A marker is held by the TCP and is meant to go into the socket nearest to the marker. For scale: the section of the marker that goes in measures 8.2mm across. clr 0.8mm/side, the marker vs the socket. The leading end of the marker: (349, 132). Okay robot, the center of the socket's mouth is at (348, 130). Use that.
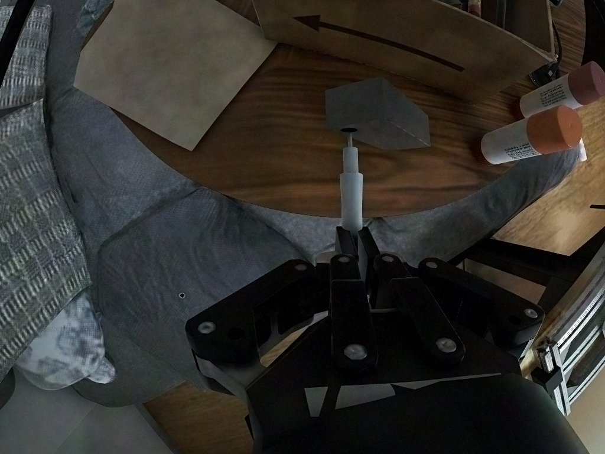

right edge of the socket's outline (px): (357, 129)
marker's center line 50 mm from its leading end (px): (351, 218)
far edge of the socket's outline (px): (349, 132)
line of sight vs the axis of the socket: 75°
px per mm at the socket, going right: 1.7
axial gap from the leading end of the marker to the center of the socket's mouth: 1.0 mm
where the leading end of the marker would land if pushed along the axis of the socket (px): (349, 130)
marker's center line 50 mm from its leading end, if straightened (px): (351, 219)
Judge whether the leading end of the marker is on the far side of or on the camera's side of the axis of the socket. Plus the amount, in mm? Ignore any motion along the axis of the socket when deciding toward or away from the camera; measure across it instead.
Hard to tell from this view: somewhere between 2.0 mm to the camera's side and 9.0 mm to the far side. A closer look or another angle would help.
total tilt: 6°
